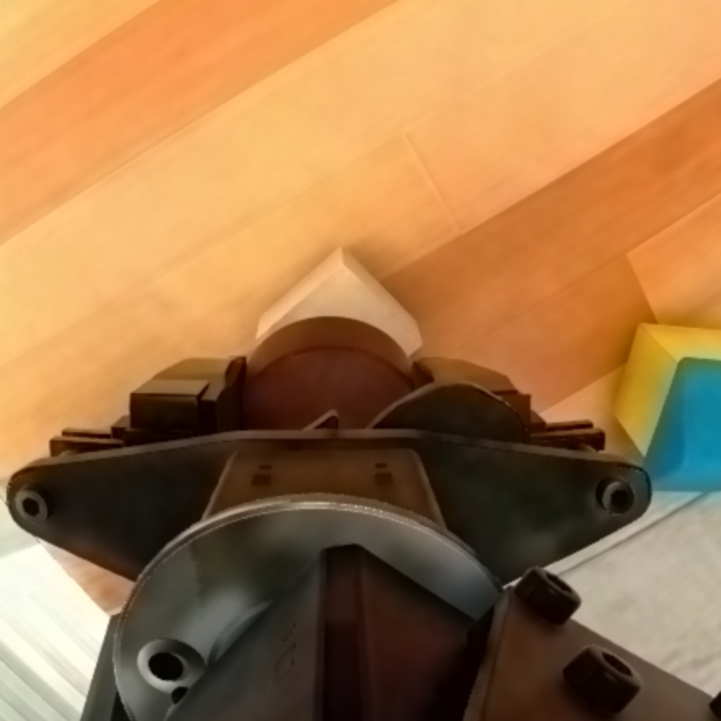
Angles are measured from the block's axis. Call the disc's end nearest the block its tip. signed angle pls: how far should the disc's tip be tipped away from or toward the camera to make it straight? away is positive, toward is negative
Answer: +8°
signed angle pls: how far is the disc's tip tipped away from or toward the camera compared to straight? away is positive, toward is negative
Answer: -8°
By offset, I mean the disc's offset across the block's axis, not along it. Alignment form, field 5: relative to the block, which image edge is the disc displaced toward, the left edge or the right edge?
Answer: Left edge
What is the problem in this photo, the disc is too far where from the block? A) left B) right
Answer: A
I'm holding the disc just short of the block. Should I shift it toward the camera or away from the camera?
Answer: I should shift it toward the camera.
